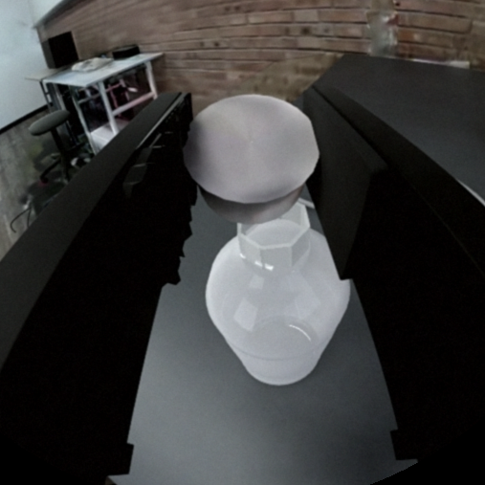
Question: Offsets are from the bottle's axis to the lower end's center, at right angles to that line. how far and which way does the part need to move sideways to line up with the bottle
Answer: 5.2 mm right
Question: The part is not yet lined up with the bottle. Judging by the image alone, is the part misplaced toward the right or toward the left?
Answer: Toward the left
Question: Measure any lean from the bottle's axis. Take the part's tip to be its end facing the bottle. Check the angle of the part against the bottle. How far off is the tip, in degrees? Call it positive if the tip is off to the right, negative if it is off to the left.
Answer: -5°
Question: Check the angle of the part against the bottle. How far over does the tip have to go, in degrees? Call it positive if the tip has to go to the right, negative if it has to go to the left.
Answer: +5°
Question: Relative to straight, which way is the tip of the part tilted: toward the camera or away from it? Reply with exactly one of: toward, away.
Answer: away
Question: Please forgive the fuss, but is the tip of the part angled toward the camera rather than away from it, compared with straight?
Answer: No
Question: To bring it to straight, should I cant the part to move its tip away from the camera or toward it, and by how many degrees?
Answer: Tip toward the camera, 20°
